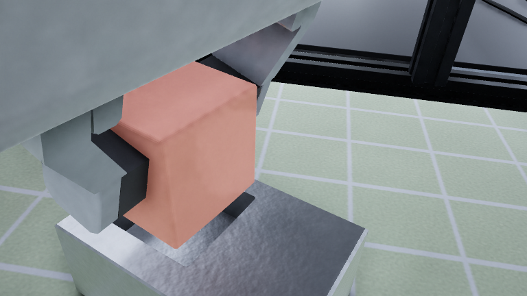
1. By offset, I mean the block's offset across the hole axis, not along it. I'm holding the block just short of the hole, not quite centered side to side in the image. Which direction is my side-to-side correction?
Rightward.
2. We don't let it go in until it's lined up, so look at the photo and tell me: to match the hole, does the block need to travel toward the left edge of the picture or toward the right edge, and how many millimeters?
Toward the right edge, 1.7 mm
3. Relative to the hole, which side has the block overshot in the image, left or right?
Left
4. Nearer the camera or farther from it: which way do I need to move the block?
Farther from it.
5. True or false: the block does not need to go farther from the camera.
False
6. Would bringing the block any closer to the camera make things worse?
Yes
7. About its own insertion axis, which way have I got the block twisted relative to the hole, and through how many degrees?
Clockwise, through 2 degrees.
